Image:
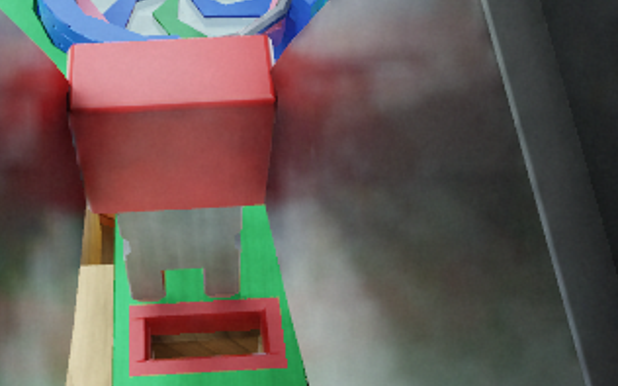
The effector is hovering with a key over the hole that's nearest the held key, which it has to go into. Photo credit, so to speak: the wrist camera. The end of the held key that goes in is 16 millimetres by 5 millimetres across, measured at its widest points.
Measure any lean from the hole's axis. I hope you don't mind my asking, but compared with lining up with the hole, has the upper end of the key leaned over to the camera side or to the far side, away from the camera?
Camera side
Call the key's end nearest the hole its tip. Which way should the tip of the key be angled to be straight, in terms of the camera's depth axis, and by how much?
Toward the camera, 7°
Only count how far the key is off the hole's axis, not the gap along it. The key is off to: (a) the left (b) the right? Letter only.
a
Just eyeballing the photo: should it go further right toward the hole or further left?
It should go further right.
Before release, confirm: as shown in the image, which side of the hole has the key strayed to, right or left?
Left
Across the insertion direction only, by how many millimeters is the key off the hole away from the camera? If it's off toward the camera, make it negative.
+6.0 mm
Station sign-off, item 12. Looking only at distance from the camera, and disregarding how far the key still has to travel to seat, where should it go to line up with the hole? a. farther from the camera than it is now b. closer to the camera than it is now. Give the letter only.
b
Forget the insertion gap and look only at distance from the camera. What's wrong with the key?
Too far from the camera.
